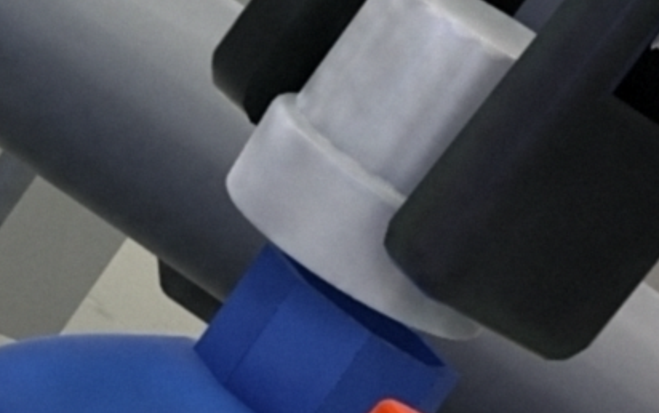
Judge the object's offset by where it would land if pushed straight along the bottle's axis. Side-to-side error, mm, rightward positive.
-3.4 mm
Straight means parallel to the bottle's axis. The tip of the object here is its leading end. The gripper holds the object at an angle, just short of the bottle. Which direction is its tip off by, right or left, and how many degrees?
Right, 3 degrees
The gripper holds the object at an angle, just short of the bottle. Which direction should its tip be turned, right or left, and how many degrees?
Left, 3 degrees
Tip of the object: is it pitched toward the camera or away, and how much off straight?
Away, 7°
